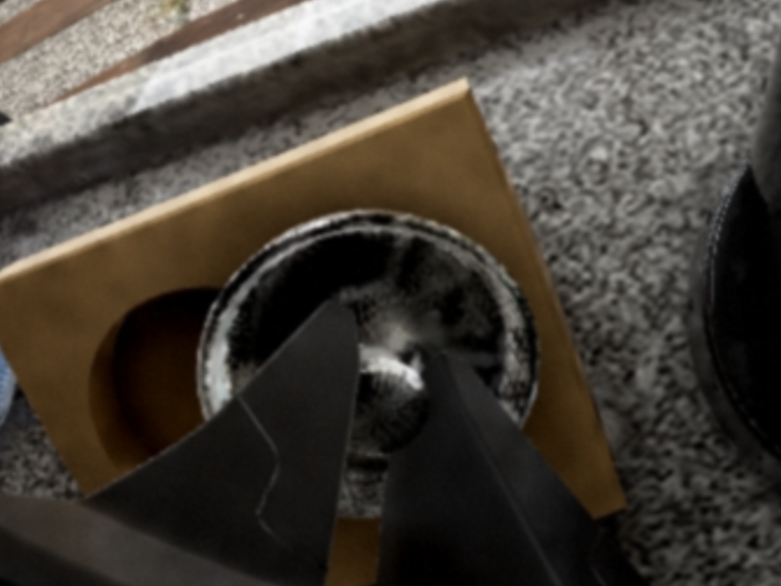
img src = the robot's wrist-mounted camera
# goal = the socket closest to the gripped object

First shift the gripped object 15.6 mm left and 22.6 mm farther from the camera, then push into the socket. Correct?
Not yet. Tilt the gripped object's back end 8.7° left and 4.5° farther from the camera, pivoting on its leading end. Then make that move, and guide it straight in.
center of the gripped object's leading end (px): (366, 356)
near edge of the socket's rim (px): (269, 299)
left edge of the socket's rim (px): (91, 366)
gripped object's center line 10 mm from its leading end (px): (373, 389)
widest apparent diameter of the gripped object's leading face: 306 px
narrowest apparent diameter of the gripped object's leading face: 272 px
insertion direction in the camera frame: [0.12, -0.13, 0.98]
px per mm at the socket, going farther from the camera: 5.1
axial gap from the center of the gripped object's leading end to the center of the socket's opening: 4.9 mm
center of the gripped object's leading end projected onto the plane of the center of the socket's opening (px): (369, 341)
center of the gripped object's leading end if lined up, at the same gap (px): (217, 440)
